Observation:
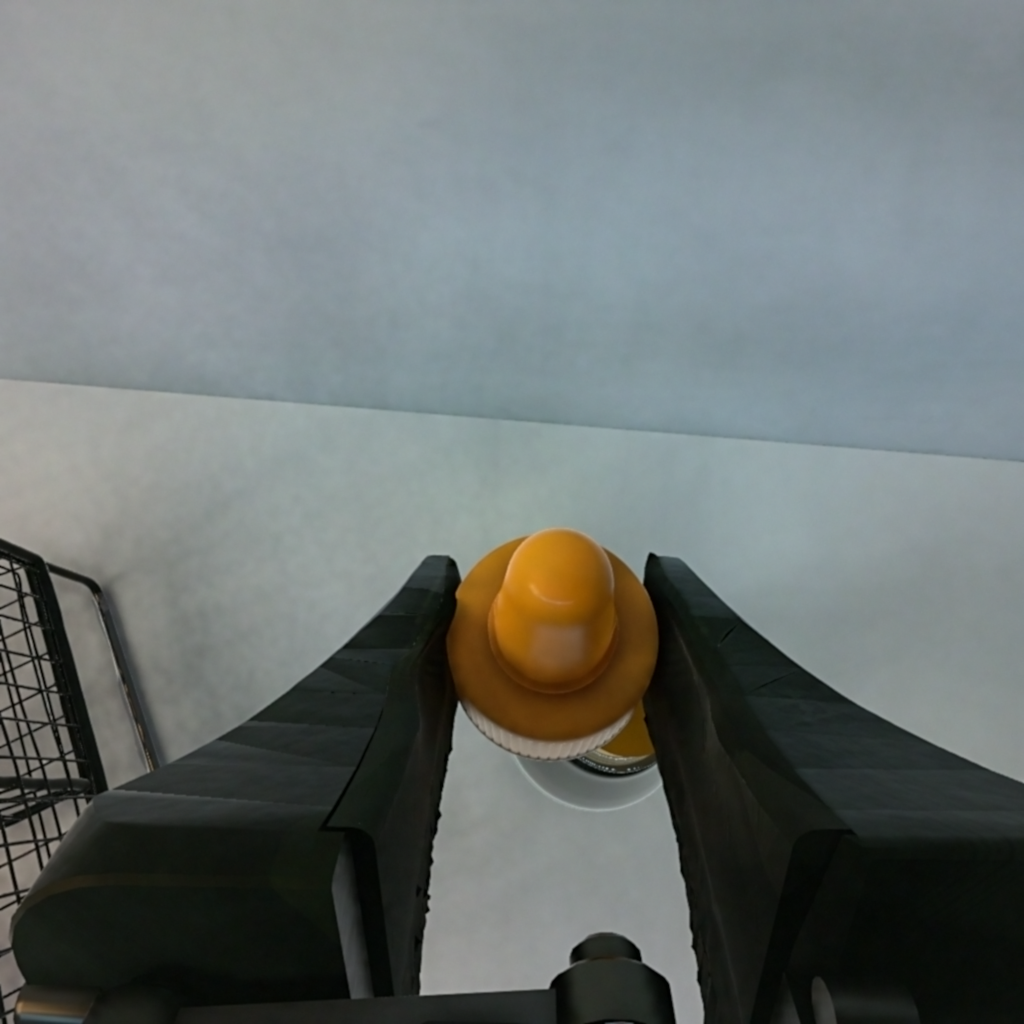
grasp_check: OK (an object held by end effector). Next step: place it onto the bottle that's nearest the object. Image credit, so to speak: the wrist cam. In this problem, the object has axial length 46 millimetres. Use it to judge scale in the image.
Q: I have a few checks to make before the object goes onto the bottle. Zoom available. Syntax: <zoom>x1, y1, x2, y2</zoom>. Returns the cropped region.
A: <zoom>300, 410, 820, 930</zoom>
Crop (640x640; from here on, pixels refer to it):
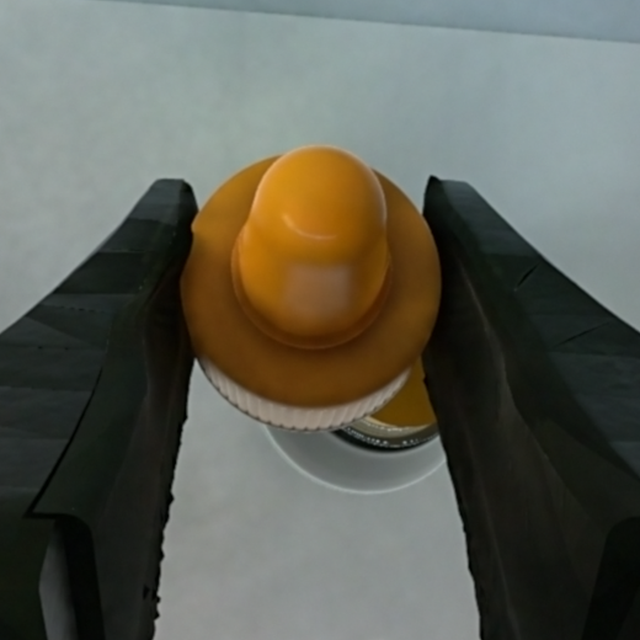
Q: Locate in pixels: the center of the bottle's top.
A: (403, 348)
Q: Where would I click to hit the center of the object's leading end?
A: (305, 307)
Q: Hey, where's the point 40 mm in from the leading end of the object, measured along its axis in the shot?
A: (322, 216)
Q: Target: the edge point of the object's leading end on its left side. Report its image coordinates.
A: (186, 307)
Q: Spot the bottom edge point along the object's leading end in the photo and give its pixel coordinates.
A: (307, 433)
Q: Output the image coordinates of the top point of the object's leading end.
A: (303, 194)
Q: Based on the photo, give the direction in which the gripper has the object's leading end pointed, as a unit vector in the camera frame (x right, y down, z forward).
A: [0.01, 0.40, 0.92]
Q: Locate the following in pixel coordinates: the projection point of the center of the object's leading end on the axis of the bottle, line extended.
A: (441, 327)
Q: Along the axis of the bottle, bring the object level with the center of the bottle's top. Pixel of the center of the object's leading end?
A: (297, 332)
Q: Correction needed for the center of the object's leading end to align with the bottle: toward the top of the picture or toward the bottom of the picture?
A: Down
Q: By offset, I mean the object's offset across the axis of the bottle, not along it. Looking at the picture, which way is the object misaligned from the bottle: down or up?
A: Up
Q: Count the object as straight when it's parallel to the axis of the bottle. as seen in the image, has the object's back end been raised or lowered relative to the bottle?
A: it's been raised.
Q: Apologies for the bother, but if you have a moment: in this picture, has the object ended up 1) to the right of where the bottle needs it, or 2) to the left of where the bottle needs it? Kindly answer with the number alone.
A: 2
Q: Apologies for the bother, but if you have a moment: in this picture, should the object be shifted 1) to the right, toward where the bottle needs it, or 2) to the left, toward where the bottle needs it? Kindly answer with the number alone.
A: 1
